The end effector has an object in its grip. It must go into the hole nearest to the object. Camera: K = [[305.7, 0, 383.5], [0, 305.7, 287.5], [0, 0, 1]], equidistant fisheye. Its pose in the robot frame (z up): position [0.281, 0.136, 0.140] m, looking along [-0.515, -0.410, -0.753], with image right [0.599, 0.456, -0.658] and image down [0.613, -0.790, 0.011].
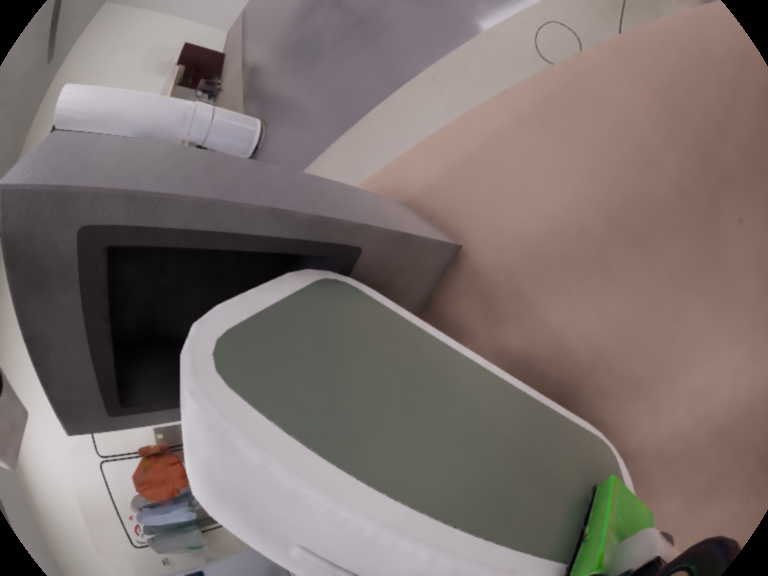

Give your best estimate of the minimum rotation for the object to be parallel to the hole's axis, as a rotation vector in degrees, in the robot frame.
[0, -27, -1]
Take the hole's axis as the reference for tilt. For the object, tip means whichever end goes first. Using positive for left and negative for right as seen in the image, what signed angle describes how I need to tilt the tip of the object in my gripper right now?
-25.0°
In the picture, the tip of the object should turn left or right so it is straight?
right
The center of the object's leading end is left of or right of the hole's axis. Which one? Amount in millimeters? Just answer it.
right, 2 mm
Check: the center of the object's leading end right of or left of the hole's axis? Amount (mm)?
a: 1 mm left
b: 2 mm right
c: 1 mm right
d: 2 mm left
b
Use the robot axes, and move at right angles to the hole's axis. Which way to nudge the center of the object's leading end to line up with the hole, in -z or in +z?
+z
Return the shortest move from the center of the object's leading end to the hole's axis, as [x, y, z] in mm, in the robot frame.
[0.0, 1.3, 2.4]
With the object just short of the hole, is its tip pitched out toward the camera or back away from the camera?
Out toward the camera
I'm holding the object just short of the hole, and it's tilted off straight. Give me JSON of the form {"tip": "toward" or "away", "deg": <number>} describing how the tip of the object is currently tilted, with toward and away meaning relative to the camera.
{"tip": "toward", "deg": 10.6}
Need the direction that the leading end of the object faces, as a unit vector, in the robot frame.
[-0.89, -0.02, 0.45]
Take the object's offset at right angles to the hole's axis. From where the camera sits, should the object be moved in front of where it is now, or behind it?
in front
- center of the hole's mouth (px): [220, 338]
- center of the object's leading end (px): [236, 362]
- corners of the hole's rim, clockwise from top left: [99, 244], [345, 257], [289, 380], [120, 408]
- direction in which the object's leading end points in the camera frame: [-0.84, -0.53, 0.12]
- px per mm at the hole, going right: 3.0
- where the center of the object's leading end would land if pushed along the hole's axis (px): [226, 340]
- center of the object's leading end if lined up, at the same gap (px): [229, 361]
